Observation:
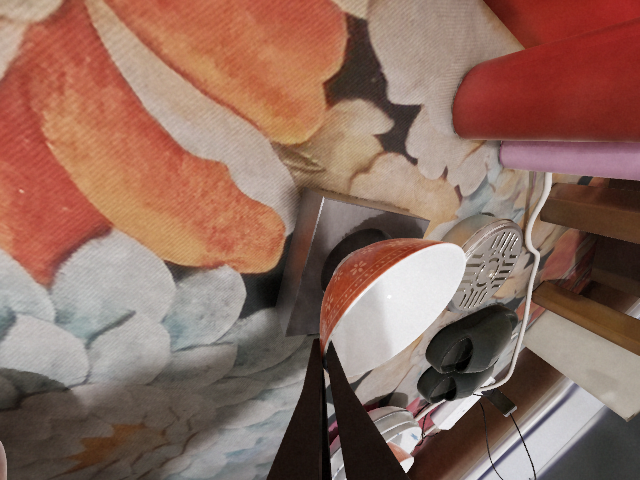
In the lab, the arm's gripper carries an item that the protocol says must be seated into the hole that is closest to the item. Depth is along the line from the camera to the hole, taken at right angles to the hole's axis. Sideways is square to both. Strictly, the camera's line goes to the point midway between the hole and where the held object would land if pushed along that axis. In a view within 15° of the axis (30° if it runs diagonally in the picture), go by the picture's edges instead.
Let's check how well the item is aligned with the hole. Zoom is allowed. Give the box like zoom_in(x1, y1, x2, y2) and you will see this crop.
zoom_in(270, 180, 430, 340)
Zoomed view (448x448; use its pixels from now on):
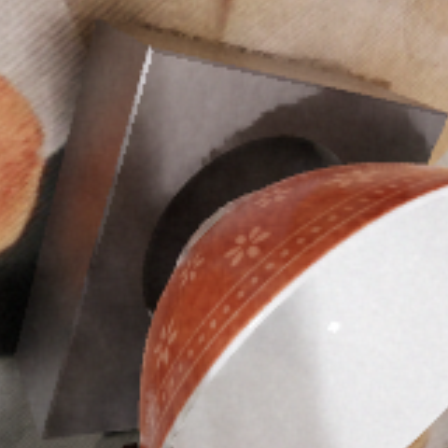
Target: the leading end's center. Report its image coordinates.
(241, 255)
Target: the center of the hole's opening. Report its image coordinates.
(255, 251)
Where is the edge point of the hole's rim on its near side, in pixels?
(185, 183)
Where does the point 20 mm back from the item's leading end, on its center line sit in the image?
(285, 302)
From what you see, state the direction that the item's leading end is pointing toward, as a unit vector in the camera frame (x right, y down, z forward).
[-0.46, -0.51, 0.73]
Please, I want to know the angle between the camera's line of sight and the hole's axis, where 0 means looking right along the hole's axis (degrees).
47°
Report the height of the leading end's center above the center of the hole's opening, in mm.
5 mm
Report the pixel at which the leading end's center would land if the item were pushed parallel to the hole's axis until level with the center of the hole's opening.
(232, 247)
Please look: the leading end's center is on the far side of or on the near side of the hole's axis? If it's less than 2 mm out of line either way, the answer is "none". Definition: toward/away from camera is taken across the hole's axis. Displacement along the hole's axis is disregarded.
near side
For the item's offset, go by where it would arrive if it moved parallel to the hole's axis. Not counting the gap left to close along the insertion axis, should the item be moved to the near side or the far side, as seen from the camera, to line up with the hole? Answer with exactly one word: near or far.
far
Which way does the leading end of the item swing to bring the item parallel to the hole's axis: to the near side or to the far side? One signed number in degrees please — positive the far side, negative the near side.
9
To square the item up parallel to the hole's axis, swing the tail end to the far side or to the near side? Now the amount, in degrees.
near side, 9°
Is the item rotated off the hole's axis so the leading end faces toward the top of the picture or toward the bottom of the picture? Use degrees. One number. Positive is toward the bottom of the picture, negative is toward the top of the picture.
-2
